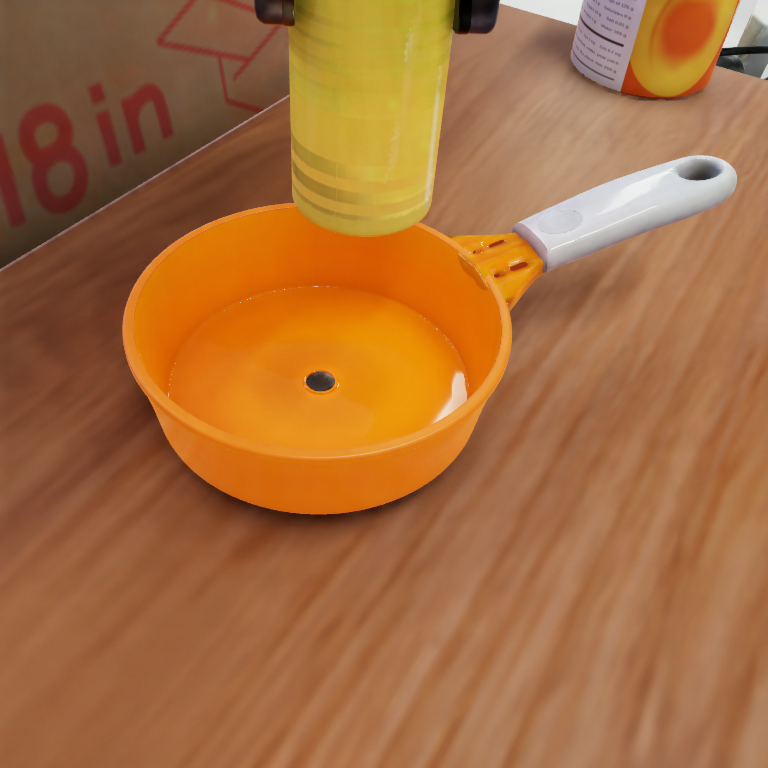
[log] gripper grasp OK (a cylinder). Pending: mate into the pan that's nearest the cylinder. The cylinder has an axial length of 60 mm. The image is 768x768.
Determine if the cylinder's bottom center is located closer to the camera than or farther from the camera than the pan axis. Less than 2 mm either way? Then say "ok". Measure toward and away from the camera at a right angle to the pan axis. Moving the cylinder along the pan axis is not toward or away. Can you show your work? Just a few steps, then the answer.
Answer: Bottom at x=362, y=196, pan at x=321, y=308
Gap along the axis ≈ 28.2 mm
Pushed straight in, it lands at x=356, y=300
Its miss has a component of 10.2 px farther from the camera
Scale that way ≈ 2.76 px/mm
Offset = 10.2 / 2.76 = 3.7 mm
Answer: Farther
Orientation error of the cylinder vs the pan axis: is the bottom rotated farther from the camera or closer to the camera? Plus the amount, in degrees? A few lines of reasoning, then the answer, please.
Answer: Bottom at x=362, y=196
30 mm back along its center line: x=369, y=57
If it were straight, that would be at x=369, y=56
The difference has a component of 0.9 px closer to the camera
At about 2.33 px/mm, that's 0.9 / 2.33 = 0.4 mm
Its back end leans asin(0.4 / 30) = 1° that way, so its bottom points farther from the camera
Answer: 1° farther
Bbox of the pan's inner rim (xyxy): [133, 207, 500, 447]
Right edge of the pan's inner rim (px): x=500, y=315
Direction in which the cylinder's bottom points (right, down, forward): [-0.06, 0.69, 0.72]
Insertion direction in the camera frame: [-0.07, 0.70, 0.72]
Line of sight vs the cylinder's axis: 57°
